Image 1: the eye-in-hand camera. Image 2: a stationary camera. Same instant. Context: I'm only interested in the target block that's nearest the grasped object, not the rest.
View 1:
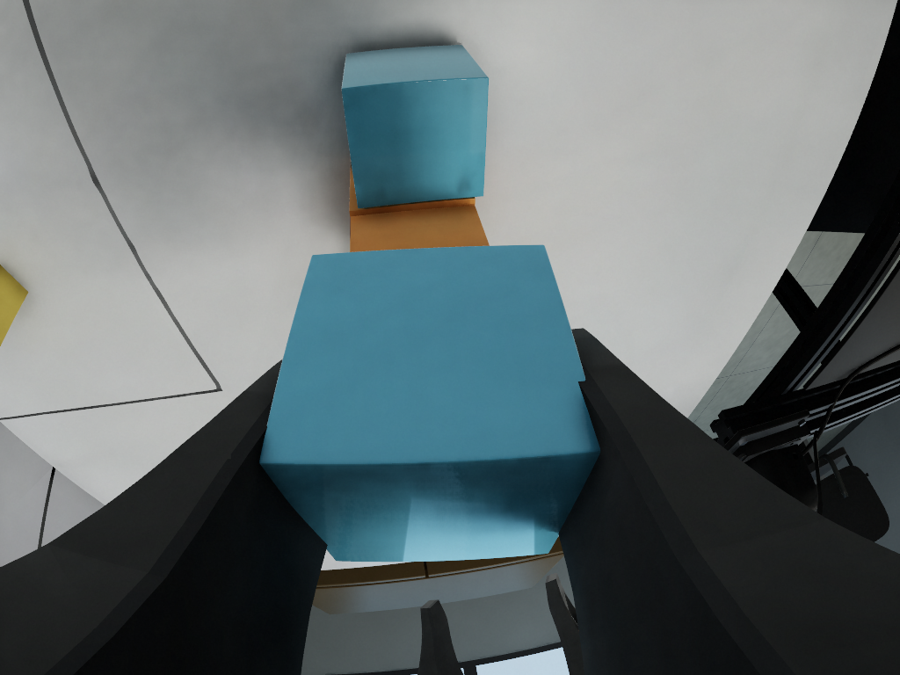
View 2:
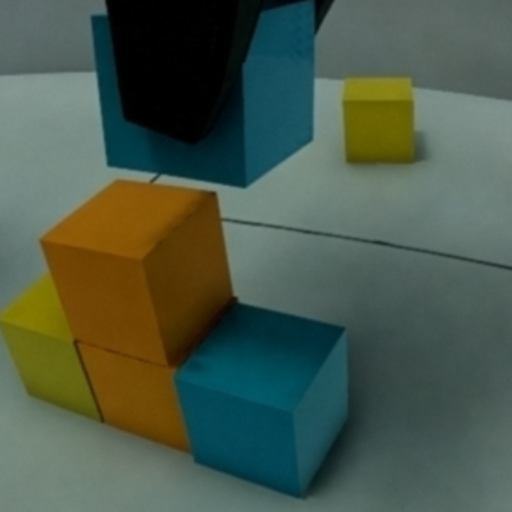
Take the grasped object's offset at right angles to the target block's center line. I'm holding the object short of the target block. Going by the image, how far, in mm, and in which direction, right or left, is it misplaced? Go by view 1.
5.5 mm, left
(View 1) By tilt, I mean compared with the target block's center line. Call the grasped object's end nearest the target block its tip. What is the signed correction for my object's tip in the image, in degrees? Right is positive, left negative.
-6°
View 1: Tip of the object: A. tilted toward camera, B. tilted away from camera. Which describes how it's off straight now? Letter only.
B
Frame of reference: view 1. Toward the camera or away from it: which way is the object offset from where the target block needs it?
Away
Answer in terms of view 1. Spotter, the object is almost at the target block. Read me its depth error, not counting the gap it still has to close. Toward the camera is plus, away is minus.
-8.1 mm
